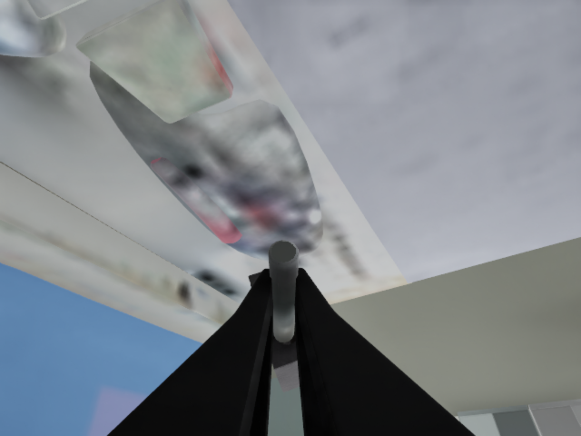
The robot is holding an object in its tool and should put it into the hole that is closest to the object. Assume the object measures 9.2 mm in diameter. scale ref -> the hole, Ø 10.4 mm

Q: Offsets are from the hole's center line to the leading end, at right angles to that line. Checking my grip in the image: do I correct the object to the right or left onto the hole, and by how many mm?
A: Right, 1.5 mm

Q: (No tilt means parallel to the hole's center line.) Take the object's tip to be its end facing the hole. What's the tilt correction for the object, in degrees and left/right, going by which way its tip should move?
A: 5° right

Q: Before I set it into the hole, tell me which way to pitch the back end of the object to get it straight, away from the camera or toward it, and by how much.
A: Away from the camera by 2°

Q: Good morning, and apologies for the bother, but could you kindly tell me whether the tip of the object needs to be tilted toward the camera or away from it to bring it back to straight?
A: Toward
